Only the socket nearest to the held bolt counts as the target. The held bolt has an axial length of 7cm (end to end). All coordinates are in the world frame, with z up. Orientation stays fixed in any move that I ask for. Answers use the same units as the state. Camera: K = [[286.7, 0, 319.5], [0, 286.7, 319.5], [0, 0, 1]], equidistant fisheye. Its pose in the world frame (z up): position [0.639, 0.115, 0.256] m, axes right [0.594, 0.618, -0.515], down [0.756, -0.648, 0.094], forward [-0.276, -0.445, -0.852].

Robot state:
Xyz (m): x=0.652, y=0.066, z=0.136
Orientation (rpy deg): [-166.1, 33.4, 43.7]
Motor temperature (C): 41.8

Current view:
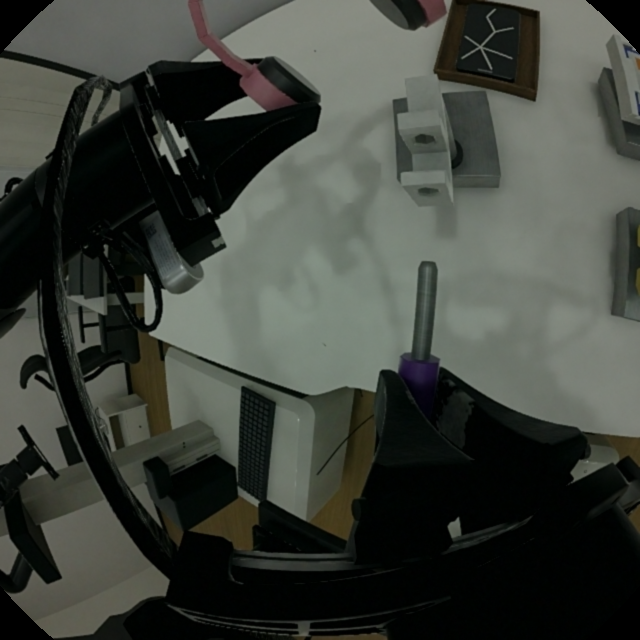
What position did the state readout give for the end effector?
x=0.652, y=0.066, z=0.136
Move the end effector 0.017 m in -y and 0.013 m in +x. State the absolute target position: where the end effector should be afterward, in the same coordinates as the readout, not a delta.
x=0.665, y=0.049, z=0.136
